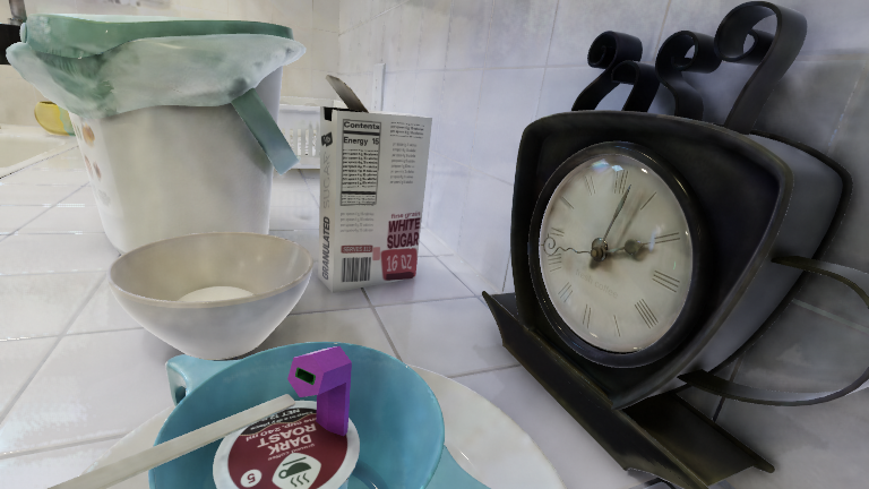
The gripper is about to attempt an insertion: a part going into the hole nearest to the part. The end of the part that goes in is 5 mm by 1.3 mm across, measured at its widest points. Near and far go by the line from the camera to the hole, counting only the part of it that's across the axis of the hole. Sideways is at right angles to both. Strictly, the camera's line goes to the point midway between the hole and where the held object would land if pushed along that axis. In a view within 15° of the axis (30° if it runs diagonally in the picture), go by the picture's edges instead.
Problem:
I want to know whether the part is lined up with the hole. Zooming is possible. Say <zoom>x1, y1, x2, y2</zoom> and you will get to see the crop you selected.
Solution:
<zoom>220, 340, 340, 460</zoom>
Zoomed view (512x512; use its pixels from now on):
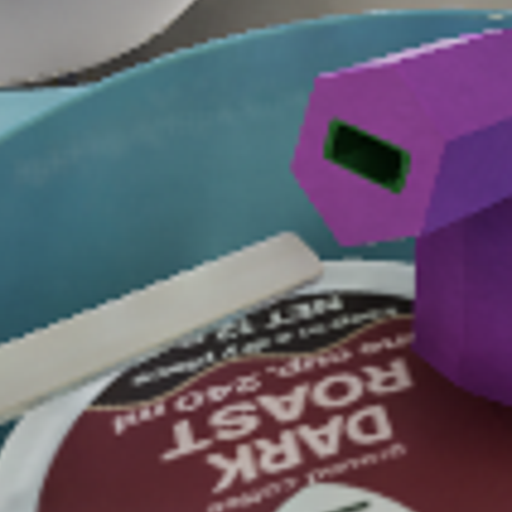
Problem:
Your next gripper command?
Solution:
Tilt the part's rear end 4.7° closer to the camera, pivoting on its leading end. Twist it 16.3° counterclockwise, as seen from its rear end. Shift the part 5 mm up in the image and 8 mm closer to the camera. Then push it straight in.
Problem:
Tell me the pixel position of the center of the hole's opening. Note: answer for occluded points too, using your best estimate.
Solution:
[366, 155]
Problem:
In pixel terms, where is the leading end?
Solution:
[307, 255]
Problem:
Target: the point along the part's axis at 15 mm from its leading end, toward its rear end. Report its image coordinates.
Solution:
[147, 320]
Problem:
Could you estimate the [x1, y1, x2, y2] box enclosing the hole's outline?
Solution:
[329, 122, 404, 189]
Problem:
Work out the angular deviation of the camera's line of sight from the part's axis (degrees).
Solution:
47.0
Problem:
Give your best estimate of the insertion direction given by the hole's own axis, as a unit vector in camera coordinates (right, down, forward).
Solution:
[0.36, 0.07, 0.93]
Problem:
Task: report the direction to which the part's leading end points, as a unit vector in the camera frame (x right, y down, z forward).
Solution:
[0.43, 0.04, 0.90]
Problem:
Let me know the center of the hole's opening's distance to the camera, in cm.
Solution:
14.8 cm
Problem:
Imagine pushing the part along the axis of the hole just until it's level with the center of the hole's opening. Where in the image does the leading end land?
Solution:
[311, 253]
